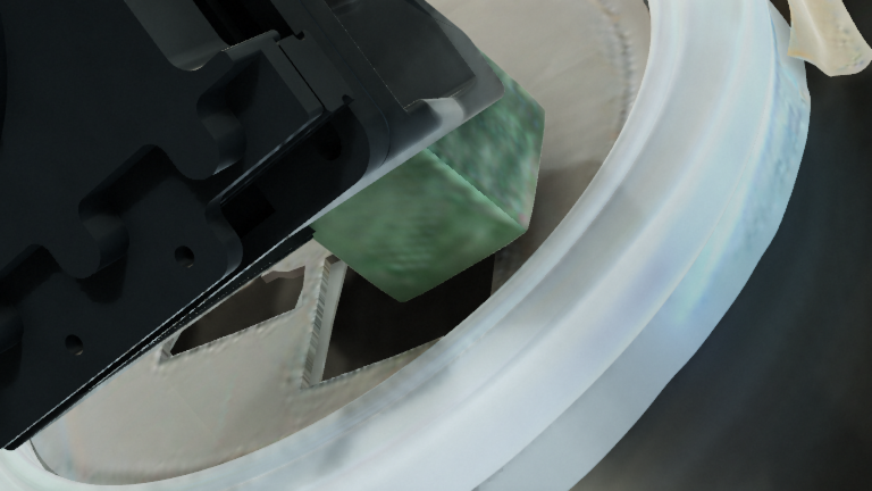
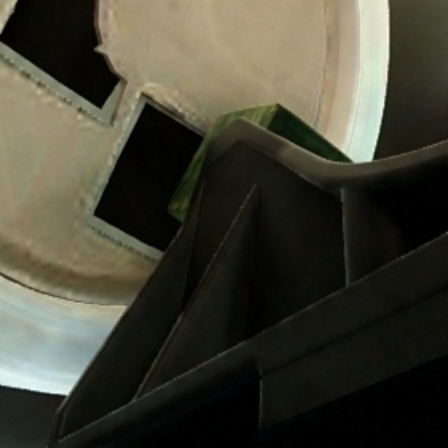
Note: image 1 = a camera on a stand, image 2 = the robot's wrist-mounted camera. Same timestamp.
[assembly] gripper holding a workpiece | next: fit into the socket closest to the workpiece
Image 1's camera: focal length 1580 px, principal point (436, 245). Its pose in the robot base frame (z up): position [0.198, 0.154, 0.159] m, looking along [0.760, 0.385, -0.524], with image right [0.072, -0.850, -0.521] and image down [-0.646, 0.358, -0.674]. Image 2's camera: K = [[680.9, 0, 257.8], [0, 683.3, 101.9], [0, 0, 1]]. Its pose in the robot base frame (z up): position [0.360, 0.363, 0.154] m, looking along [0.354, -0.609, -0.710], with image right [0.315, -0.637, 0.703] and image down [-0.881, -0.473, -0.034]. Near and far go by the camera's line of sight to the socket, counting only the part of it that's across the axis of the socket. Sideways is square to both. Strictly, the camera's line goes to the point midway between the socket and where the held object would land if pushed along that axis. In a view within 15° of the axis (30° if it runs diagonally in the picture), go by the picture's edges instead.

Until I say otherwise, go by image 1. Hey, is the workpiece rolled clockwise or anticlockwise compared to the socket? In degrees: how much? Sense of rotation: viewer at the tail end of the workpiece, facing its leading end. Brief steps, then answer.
Across its leading end, its midline runs from (415, 245) to (542, 168)
Matched to the socket, that would run from (414, 253) to (543, 161)
So it's rolled about 7° clockwise
Answer: clockwise, 7°
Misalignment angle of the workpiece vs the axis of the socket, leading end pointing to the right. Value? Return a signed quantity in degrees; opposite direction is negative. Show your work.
Leading end at (476, 208)
10 mm back along its center line: (434, 173)
If it were straight, that would be at (445, 166)
The difference has a component of 13.4 px to the left
At about 6.13 px/mm, that's 13.4 / 6.13 = 2.2 mm
Its tail end leans asin(2.2 / 10) = 13° that way, so its leading end points to the right
Answer: 13
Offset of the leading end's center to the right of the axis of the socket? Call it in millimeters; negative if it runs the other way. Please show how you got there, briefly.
Leading end at (476, 208), socket at (402, 285)
Gap along the axis ≈ 4.1 mm
Pushed straight in, it lands at (489, 225)
Its miss has a component of 104.8 px to the right
Scale that way ≈ 5.96 px/mm
Offset = 104.8 / 5.96 = 17.6 mm
Answer: 17.6
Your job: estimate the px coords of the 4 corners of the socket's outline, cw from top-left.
(325, 257), (501, 181), (492, 317), (299, 393)
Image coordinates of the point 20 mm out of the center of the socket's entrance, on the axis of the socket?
(337, 203)
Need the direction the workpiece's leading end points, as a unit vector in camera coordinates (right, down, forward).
[0.71, 0.56, 0.44]
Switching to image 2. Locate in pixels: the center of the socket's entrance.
(170, 187)
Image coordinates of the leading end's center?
(233, 190)
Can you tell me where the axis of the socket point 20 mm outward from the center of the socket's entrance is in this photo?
(224, 192)
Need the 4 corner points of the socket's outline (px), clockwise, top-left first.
(141, 90), (241, 155), (197, 278), (84, 226)
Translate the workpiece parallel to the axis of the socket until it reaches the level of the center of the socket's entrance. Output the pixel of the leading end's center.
(223, 189)
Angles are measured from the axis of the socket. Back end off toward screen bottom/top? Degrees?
Toward screen top, 3°
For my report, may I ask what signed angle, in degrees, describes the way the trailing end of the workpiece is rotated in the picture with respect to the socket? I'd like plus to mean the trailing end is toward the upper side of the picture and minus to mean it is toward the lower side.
+3°
